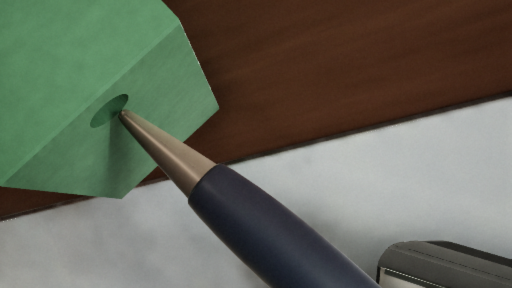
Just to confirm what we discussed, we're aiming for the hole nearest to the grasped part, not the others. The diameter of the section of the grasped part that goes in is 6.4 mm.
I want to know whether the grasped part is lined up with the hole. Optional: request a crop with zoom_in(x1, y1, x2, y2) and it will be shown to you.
zoom_in(70, 40, 290, 260)
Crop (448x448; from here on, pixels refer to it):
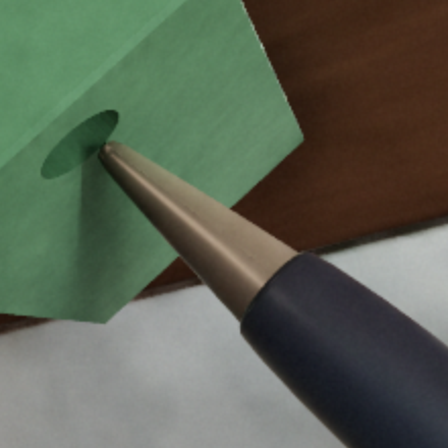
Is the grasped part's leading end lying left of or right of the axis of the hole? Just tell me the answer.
right
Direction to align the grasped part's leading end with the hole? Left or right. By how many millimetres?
left, 1.1 mm
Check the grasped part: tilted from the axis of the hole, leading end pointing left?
yes
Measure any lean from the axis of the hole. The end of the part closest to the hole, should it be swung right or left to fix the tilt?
It should be swung right.
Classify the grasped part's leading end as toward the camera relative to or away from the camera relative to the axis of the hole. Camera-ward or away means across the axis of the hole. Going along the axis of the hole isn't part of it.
away
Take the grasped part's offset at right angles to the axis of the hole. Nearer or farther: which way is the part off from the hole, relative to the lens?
Farther
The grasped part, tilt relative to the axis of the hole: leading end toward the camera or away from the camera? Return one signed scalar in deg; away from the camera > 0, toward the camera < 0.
+2
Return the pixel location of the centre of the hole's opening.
(80, 144)
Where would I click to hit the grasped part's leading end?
(103, 147)
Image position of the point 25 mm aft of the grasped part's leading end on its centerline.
(356, 368)
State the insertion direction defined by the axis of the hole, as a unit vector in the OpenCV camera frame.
[-0.69, -0.72, 0.11]
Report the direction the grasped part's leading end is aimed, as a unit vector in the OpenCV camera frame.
[-0.76, -0.64, 0.13]
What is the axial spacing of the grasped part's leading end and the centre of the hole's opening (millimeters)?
0.9 mm
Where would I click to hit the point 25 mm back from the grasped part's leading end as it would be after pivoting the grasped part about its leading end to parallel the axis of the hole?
(332, 394)
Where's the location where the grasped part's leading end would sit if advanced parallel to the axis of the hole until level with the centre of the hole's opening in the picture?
(95, 138)
